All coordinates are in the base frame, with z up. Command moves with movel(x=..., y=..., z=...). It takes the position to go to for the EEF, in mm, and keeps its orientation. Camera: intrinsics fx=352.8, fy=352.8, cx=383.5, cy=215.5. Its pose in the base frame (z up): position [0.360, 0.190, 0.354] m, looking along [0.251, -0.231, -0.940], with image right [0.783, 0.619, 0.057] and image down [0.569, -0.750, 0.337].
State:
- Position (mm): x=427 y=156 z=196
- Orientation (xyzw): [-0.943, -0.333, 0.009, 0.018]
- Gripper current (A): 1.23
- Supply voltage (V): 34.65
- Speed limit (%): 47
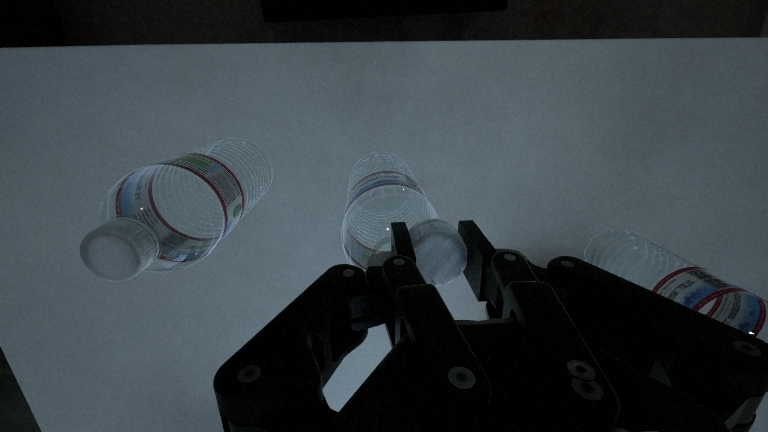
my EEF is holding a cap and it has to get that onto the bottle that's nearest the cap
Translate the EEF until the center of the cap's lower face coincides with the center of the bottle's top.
movel(x=426, y=133, z=178)
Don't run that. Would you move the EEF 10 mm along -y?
movel(x=427, y=146, z=196)
